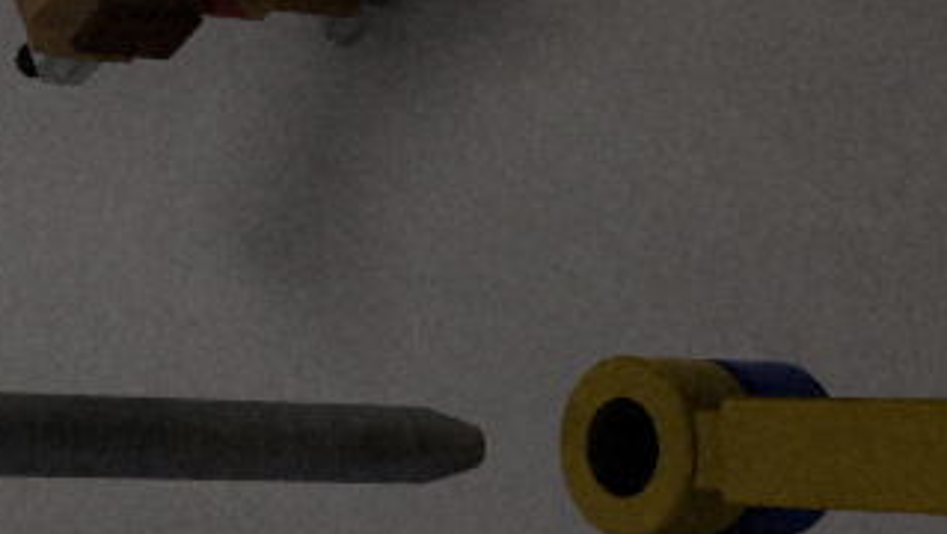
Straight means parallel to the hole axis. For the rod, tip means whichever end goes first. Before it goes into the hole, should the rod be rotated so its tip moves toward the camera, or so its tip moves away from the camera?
It should be rotated so its tip moves away from the camera.
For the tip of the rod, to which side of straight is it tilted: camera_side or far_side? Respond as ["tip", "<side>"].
["tip", "camera_side"]
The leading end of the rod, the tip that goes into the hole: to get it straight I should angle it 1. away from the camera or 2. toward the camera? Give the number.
1
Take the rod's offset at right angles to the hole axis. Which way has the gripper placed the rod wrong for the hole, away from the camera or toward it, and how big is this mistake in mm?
Away from the camera, 10.0 mm.
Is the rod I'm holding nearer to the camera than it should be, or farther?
It's farther than it should be.
